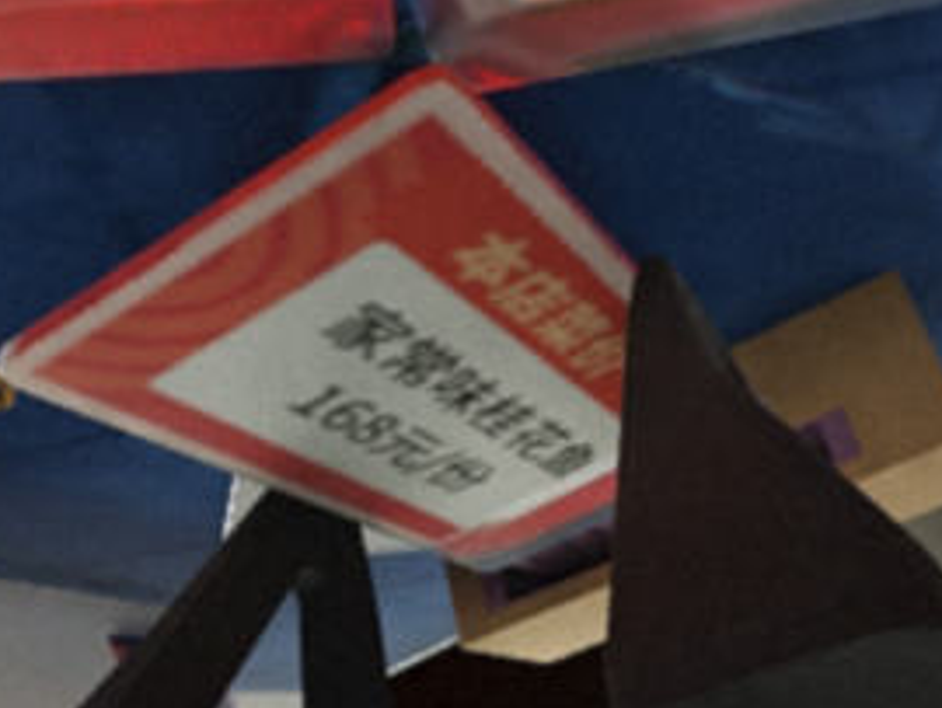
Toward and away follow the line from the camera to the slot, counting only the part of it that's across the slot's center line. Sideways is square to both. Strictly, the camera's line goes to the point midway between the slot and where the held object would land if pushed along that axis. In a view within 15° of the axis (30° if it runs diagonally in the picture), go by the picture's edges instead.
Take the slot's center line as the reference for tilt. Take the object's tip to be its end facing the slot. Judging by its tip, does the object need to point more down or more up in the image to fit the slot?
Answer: up
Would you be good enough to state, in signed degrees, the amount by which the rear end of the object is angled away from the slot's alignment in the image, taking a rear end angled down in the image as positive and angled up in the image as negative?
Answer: -3°
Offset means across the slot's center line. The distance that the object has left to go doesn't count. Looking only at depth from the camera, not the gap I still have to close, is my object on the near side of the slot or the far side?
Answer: It's on the far side.
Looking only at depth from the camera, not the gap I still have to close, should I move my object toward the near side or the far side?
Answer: Toward the near side.
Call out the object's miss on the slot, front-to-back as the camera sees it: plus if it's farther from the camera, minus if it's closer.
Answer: +3 mm
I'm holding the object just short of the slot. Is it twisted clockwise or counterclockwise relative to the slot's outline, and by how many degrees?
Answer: Counterclockwise, 2 degrees.
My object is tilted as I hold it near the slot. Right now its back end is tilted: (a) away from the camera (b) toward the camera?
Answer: a
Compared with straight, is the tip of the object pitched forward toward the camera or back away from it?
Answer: The tip is pitched forward toward the camera.
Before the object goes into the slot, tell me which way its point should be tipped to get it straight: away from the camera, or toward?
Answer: Away
